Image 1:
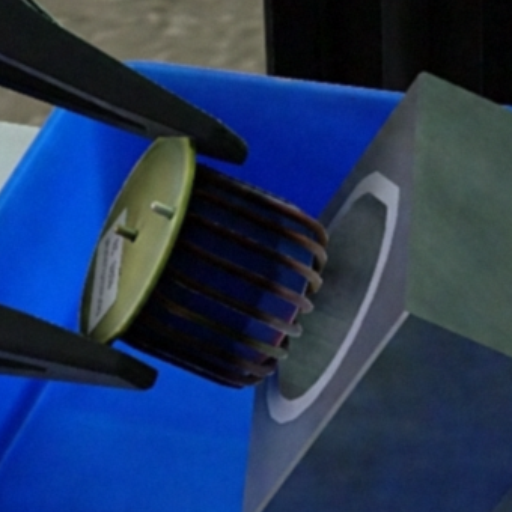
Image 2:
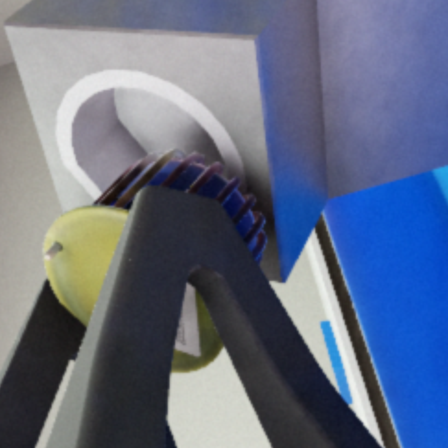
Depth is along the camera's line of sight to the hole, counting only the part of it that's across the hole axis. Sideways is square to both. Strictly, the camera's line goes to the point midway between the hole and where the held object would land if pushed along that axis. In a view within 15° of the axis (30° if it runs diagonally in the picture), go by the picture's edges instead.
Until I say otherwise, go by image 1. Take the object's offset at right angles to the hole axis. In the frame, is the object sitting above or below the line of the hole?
Below
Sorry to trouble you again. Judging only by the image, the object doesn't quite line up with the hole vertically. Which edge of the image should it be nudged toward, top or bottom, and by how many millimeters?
Top, 4.1 mm
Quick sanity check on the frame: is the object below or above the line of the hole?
Below
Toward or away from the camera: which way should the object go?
Toward the camera
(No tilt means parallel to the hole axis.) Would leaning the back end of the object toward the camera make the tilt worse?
Yes
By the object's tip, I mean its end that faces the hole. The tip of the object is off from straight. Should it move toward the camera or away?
toward
